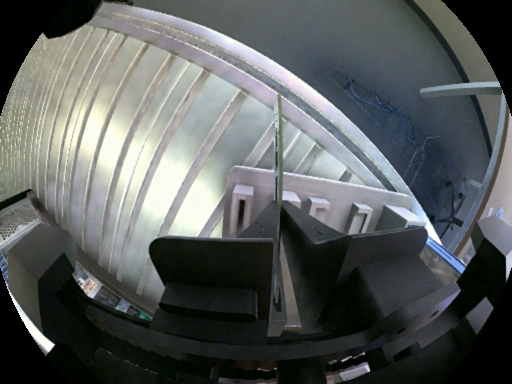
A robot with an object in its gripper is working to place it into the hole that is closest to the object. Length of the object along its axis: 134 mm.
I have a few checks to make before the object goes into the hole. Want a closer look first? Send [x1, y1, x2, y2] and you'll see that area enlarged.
[200, 130, 400, 330]
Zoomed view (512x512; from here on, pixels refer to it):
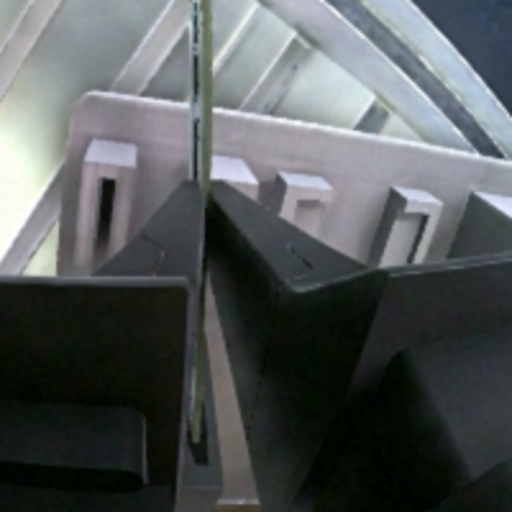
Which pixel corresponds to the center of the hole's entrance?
(196, 423)
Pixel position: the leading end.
(192, 407)
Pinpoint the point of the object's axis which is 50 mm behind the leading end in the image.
(198, 263)
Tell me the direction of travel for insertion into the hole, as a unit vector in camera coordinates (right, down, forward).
[-0.14, 0.94, 0.31]
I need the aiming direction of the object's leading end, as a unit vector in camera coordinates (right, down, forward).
[0.02, 0.98, 0.22]
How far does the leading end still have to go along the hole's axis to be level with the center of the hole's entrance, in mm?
7.4 mm
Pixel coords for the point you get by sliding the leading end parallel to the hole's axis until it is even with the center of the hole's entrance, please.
(187, 422)
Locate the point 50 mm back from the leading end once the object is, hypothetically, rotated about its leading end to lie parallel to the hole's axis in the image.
(231, 273)
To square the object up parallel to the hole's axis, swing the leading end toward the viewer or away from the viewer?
Away
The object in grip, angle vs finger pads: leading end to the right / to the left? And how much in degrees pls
0°
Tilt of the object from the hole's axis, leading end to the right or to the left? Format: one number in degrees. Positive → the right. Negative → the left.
10
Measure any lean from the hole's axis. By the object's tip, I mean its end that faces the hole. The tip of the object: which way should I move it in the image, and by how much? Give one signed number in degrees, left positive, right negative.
10°
